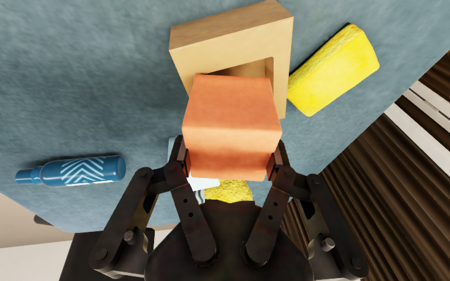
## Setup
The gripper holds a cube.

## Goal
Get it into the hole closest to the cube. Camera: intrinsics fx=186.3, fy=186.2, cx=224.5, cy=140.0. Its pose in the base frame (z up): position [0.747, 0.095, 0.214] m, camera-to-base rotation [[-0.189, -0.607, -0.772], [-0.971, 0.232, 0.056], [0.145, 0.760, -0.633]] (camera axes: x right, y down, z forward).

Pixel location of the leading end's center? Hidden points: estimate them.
(229, 105)

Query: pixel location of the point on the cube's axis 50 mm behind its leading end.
(229, 140)

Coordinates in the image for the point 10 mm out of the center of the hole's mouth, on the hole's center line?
(241, 103)

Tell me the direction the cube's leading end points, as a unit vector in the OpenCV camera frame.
[0.02, -0.76, 0.65]

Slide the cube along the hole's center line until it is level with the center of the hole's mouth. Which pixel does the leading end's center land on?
(228, 100)

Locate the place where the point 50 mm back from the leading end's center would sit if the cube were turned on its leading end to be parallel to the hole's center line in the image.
(238, 140)

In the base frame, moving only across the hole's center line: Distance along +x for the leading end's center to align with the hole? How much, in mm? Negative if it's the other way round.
0.7

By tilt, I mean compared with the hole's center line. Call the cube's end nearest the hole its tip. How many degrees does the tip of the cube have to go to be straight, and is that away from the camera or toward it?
3.0°, toward the camera

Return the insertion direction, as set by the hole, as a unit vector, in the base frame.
[0.00, 0.00, -1.00]

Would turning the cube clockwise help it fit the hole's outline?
No.

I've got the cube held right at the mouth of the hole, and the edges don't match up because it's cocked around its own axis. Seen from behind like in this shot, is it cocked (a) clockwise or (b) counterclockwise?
a

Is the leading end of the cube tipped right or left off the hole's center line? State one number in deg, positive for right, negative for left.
9.3

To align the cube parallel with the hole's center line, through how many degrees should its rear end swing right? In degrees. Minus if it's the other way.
9.3
